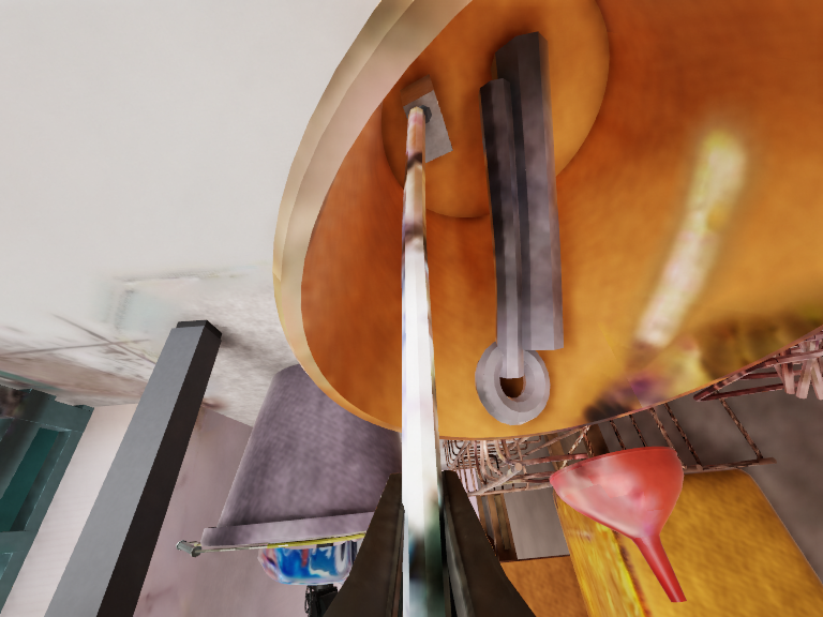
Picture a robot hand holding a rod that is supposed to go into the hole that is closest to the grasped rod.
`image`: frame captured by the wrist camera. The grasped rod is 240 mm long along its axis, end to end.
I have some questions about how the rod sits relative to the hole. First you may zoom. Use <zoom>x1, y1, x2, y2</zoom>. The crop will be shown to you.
<zoom>350, 70, 460, 180</zoom>
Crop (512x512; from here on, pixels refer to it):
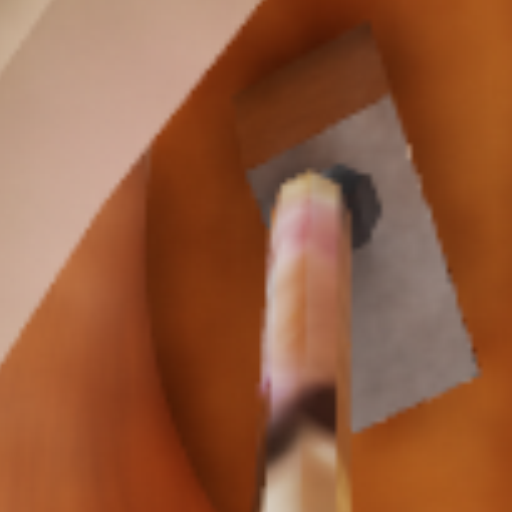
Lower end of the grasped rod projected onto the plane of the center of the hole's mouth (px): (309, 210)
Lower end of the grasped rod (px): (310, 215)
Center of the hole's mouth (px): (338, 212)
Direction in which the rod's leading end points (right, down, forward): [0.00, -0.85, 0.53]
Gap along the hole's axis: 1.3 mm
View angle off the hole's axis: 23 degrees
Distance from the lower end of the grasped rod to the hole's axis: 3.9 mm
